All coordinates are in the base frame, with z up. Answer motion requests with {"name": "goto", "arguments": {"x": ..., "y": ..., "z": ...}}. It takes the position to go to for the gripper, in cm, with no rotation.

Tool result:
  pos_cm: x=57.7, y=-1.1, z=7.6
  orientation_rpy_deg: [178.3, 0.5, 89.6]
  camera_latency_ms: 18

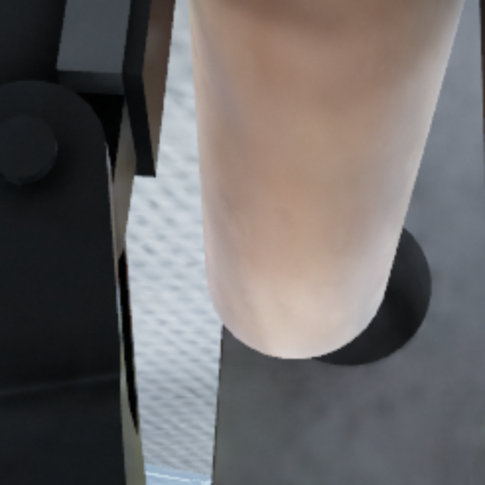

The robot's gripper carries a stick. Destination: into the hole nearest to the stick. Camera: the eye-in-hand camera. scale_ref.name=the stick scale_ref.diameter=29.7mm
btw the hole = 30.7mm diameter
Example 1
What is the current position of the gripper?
x=57.7, y=-1.1, z=7.6
